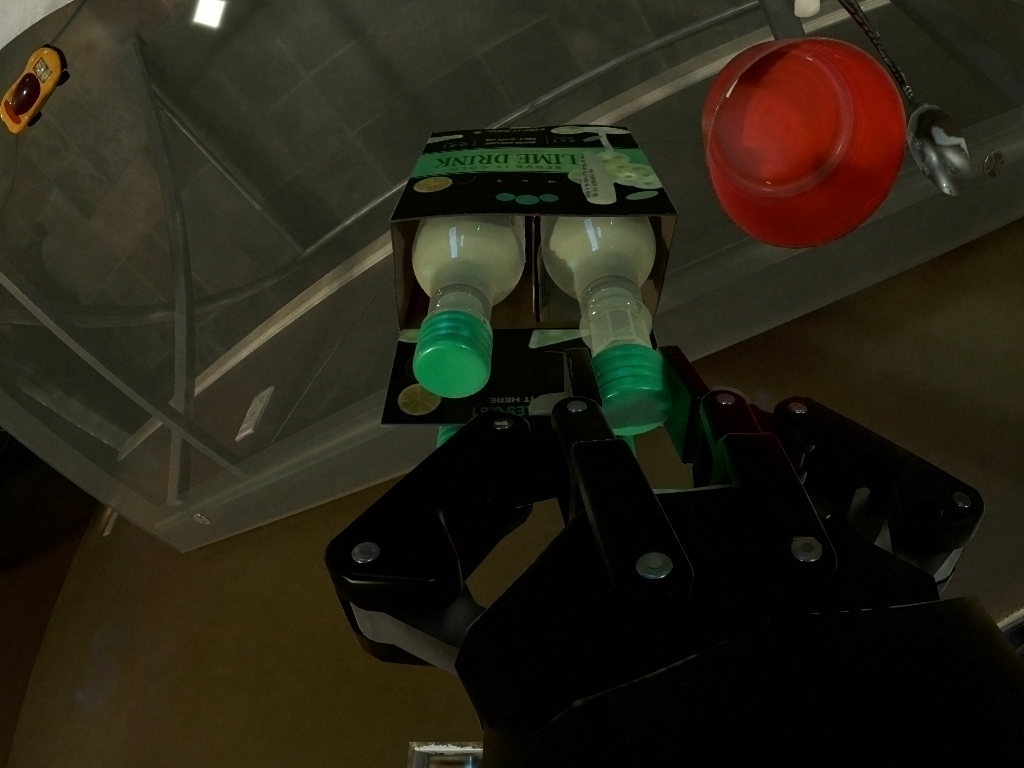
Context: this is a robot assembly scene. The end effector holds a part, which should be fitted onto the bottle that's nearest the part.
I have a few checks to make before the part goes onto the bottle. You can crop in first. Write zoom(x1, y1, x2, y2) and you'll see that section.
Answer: zoom(570, 300, 700, 430)
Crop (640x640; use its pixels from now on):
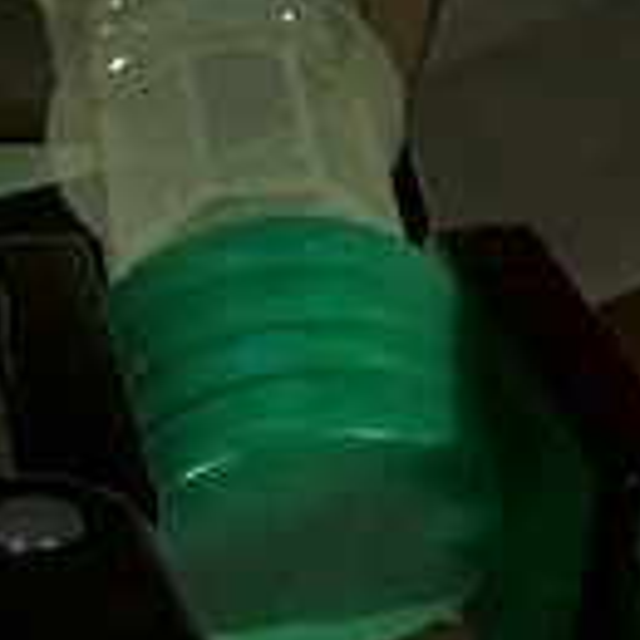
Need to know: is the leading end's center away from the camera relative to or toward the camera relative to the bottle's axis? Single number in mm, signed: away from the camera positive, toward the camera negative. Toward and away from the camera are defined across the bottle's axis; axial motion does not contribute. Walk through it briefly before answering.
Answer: Leading end at (268, 340), bottle at (259, 288)
Gap along the axis ≈ 4.7 mm
Pushed straight on, it lands at (258, 291)
Its miss has a component of 2.5 px away from the camera
Scale that way ≈ 11.06 px/mm
Offset = 2.5 / 11.06 = 0.2 mm
Final answer: +0.2
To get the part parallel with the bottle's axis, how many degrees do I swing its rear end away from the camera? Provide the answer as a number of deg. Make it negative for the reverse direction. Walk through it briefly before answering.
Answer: Leading end at (268, 340)
10 mm back along its center line: (289, 465)
If it were straight, that would be at (289, 453)
The difference has a component of 13.2 px away from the camera
At about 10.97 px/mm, that's 13.2 / 10.97 = 1.2 mm
Its rear end leans asin(1.2 / 10) = 7° that way, so its leading end points toward the camera
Final answer: -7
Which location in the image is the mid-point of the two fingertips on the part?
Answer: (253, 363)
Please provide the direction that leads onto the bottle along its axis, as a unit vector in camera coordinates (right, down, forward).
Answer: [0.02, -0.71, 0.70]
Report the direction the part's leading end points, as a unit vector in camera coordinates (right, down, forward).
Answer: [0.00, -0.79, 0.61]
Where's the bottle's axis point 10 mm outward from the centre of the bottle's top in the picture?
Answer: (280, 396)
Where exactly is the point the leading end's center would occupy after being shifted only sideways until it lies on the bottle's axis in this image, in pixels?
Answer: (269, 337)
